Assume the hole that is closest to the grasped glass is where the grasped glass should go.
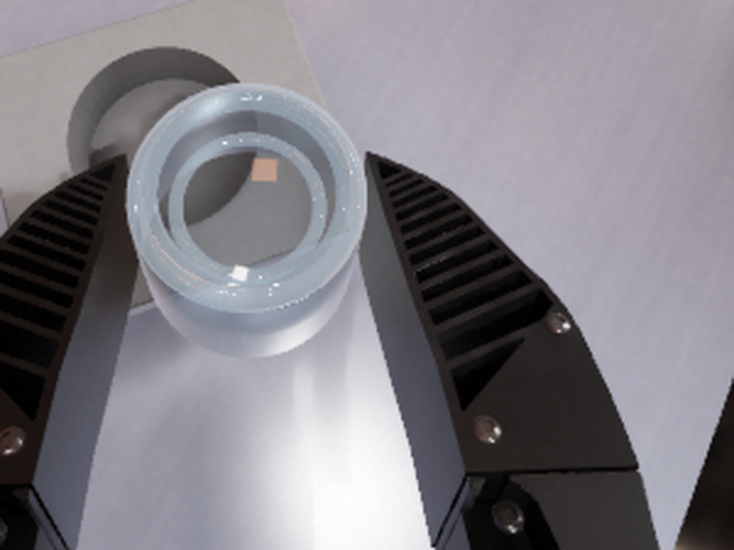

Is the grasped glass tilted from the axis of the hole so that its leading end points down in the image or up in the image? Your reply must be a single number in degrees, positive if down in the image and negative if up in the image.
10
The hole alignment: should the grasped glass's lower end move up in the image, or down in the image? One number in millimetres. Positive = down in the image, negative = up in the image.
-31.0
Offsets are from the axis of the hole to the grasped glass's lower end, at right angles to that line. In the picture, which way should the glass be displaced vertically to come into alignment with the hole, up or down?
Up
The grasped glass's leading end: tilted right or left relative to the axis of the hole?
Right
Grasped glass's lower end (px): x=248, y=247
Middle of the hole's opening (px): x=163, y=134
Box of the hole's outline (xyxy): [66, 47, 257, 229]
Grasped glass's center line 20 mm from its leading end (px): x=248, y=223
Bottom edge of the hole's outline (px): x=158, y=230
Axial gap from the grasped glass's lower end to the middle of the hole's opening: 11.7 mm
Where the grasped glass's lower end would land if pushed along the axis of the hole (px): x=248, y=251
